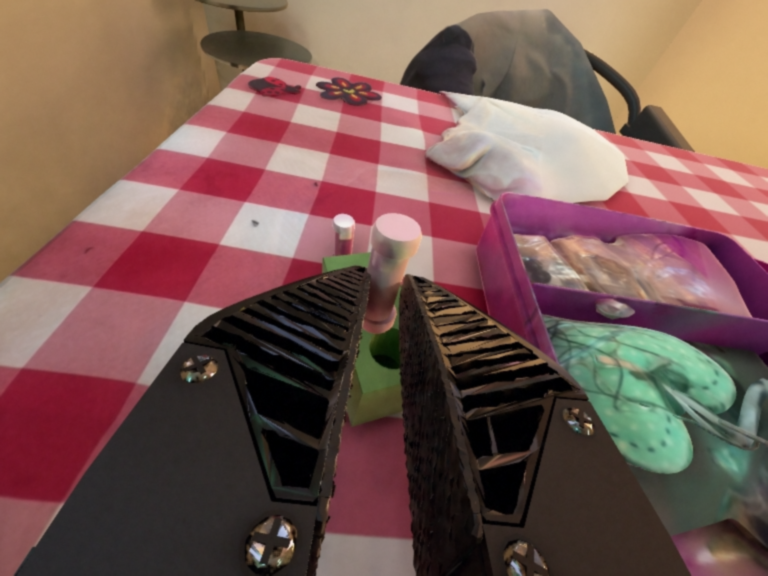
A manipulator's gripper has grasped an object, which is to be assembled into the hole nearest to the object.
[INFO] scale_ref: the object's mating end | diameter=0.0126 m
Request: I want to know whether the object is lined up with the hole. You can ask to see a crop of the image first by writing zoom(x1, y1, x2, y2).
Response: zoom(240, 200, 460, 420)
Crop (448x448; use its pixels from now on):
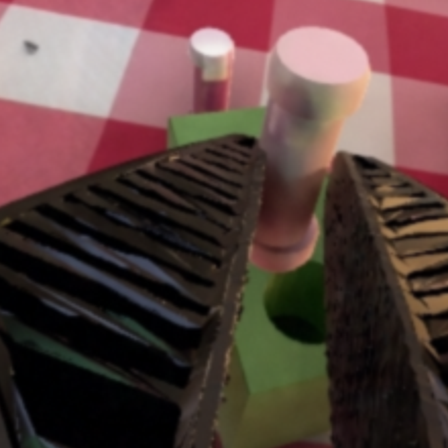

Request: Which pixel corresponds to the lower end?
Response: [275, 244]

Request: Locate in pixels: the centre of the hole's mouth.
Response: [309, 300]

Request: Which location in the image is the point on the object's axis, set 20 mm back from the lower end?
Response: [296, 162]

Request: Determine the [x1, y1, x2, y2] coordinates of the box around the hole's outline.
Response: [263, 260, 355, 344]

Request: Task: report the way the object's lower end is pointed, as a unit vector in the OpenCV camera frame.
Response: [-0.17, 0.67, 0.73]

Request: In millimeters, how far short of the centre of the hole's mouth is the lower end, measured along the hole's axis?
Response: 19 mm

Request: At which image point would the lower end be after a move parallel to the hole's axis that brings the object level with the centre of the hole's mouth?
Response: [260, 298]

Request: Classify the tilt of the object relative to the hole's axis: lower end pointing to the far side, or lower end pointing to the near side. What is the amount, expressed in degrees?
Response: 3° to the near side

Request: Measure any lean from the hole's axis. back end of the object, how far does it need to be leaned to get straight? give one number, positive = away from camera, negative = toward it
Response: -3°

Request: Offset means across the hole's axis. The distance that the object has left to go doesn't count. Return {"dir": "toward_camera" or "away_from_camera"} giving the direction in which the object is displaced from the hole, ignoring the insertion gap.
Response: {"dir": "toward_camera"}

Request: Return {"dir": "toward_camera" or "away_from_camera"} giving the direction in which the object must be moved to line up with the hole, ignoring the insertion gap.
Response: {"dir": "away_from_camera"}
